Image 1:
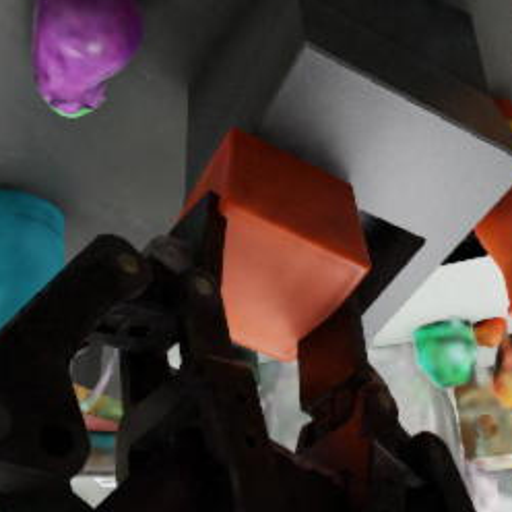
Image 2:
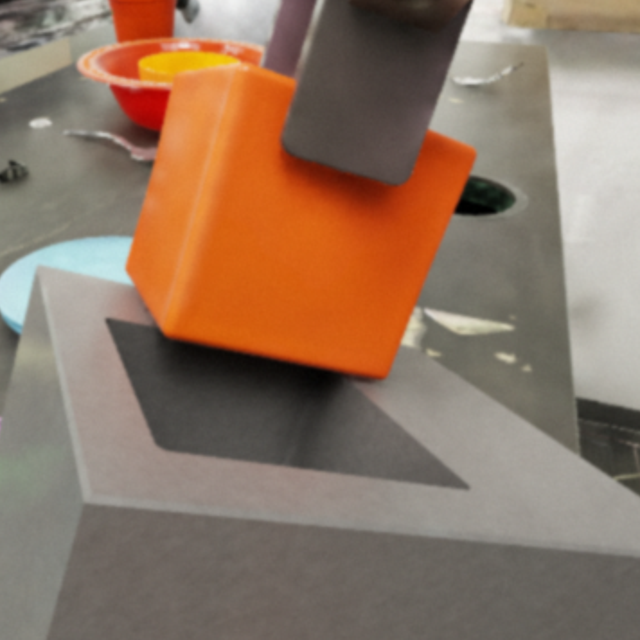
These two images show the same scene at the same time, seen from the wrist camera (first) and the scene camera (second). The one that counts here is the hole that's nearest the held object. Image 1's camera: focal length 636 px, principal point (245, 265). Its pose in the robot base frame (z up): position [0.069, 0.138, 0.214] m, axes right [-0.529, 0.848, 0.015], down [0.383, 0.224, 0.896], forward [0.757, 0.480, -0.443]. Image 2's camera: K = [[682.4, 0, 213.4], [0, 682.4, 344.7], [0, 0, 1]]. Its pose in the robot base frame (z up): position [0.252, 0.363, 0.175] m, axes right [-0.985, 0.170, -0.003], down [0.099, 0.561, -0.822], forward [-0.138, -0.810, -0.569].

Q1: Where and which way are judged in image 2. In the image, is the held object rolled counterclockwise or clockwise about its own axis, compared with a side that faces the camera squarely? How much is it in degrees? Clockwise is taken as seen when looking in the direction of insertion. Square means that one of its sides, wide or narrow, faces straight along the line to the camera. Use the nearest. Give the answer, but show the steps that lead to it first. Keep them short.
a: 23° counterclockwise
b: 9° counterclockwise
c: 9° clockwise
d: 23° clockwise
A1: Across its leading end, its midline runs from (138, 300) to (335, 342)
Square to the camera, that would run from (139, 289) to (346, 355)
So it's rolled about 23° counterclockwise
Answer: a

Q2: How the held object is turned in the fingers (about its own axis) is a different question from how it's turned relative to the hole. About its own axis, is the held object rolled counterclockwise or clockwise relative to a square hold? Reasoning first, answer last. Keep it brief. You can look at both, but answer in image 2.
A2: Across its leading end, its midline runs from (138, 300) to (335, 342)
Square in the fingers, that would run from (136, 294) to (342, 349)
So it's rolled about 12° counterclockwise
Answer: Counterclockwise

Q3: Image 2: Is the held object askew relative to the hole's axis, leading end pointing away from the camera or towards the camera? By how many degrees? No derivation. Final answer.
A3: Towards, 1°

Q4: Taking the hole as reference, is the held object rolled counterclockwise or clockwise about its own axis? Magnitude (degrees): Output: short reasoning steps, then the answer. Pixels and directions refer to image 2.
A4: Across its leading end, its midline runs from (138, 300) to (335, 342)
Matched to the hole, that would run from (138, 300) to (334, 342)
So it's rolled about 1° clockwise
Answer: Clockwise, 1°

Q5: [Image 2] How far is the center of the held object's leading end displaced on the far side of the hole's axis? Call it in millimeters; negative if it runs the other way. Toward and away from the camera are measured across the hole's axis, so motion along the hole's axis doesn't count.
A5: 37.5

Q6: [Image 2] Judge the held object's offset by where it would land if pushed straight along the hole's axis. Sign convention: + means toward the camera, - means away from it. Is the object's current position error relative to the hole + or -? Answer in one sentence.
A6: The error is -.

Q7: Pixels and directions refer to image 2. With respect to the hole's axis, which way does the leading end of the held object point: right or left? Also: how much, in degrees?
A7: 0°
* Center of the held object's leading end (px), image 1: (261, 205)
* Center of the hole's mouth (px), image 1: (337, 260)
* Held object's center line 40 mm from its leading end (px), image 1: (260, 279)
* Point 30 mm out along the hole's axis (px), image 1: (346, 316)
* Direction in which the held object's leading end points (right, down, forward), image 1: [0.02, -0.63, 0.78]
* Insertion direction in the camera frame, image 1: [0.01, -0.63, 0.77]
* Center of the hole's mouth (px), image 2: (265, 393)
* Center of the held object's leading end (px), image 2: (242, 322)
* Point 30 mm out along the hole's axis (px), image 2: (329, 208)
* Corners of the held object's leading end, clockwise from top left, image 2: (121, 271), (295, 311), (388, 384), (162, 339)
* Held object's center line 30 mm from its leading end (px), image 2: (287, 182)
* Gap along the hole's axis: 0.7 mm
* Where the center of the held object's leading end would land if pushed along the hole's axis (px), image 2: (241, 325)
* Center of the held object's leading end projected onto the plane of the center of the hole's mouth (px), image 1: (261, 204)
